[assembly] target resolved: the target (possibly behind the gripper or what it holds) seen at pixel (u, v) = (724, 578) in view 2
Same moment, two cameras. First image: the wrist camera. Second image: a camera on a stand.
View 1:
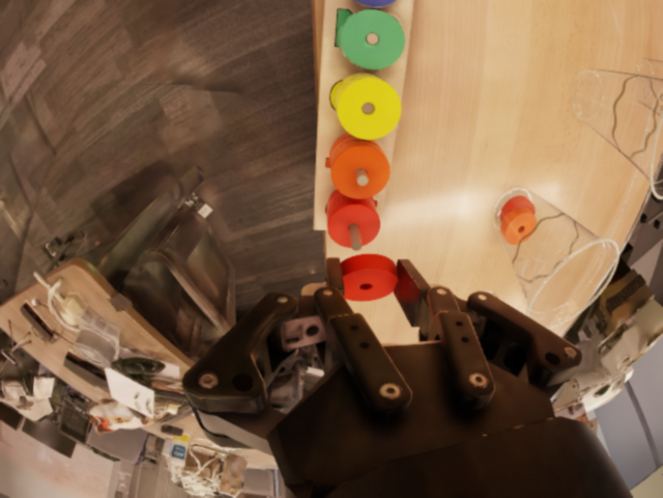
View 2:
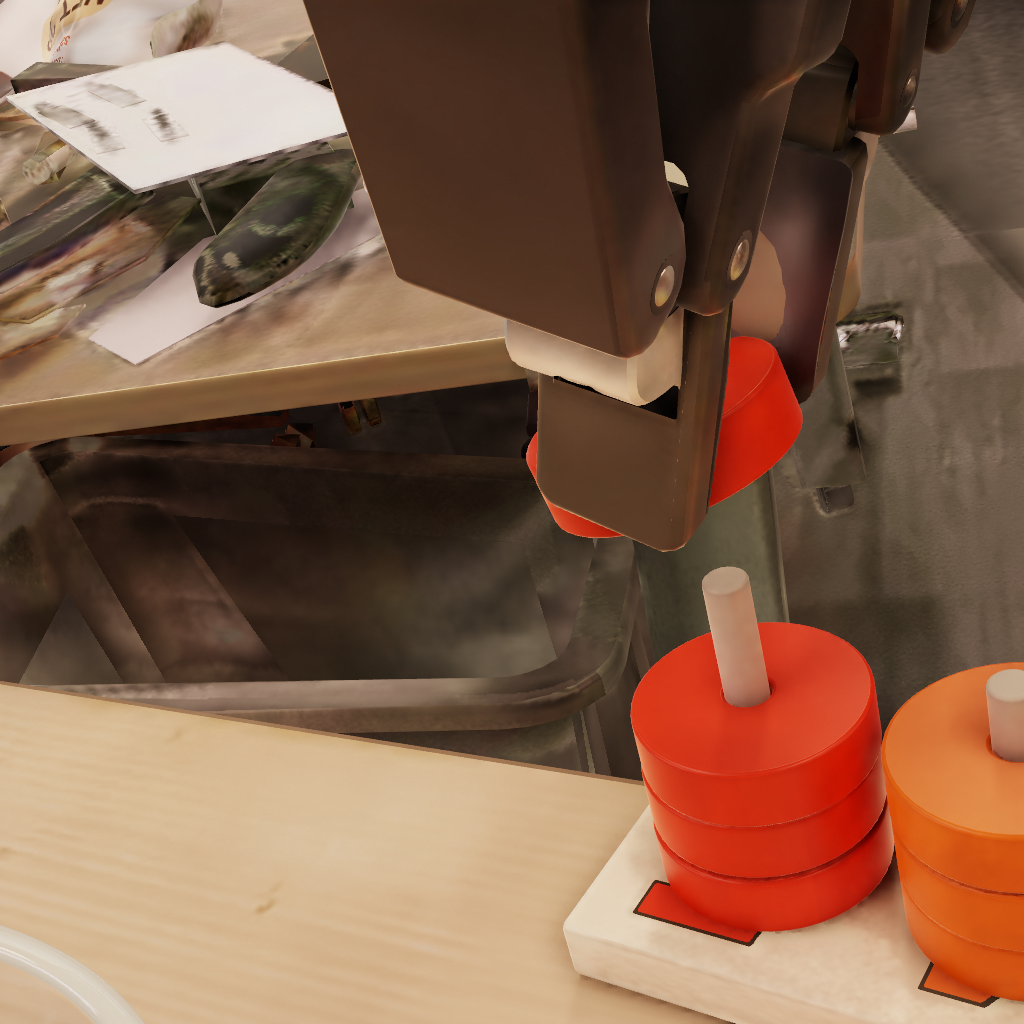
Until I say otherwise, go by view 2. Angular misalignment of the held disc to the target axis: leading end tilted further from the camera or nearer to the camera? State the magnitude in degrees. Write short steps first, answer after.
Leading end at (677, 465)
10 mm back along its center line: (648, 403)
If it were straight, that would be at (663, 402)
The difference has a component of 4.1 px further from the camera
At about 3.35 px/mm, that's 4.1 / 3.35 = 1.2 mm
Its back end leans asin(1.2 / 10) = 7° that way, so its leading end points nearer to the camera
=> Nearer, 7 degrees
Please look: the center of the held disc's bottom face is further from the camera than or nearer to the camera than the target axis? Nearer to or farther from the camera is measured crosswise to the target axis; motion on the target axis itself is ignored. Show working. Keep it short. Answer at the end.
View 2: leading end at (677, 465), target at (724, 578)
View 1: leading end at (365, 271), target at (356, 247)
Let g be the gap along the axis, d the offset away from view 2's camera, and s the offset to the right in view 2
s ≈ -3.4 mm
In view 2 it looks 16.4 mm out along the axis: 0.83 g + 0.55 d = 16.4
In view 1 it looks 2.3 mm across the axis (right is positive): -0.95 d - 0.31 s = 2.3
Solving: g = 20.6 mm, d = -1.3 mm
=> Nearer
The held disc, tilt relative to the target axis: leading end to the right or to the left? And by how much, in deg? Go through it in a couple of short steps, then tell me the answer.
Leading end at (677, 465)
10 mm back along its center line: (648, 403)
If it were straight, that would be at (663, 402)
The difference has a component of 15.2 px to the left
At about 7.44 px/mm, that's 15.2 / 7.44 = 2.0 mm
Its back end leans asin(2.0 / 10) = 12° that way, so its leading end points to the right
=> Right, 12 degrees
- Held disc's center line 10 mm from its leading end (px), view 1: (366, 286)
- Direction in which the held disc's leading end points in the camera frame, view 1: [-0.03, -0.79, 0.61]
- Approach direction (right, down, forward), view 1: [-0.04, -0.63, 0.78]
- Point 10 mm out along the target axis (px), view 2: (712, 520)
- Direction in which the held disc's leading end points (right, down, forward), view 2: [0.42, 0.84, 0.35]
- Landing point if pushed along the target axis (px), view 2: (702, 588)
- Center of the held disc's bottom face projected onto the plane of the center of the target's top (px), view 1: (361, 249)
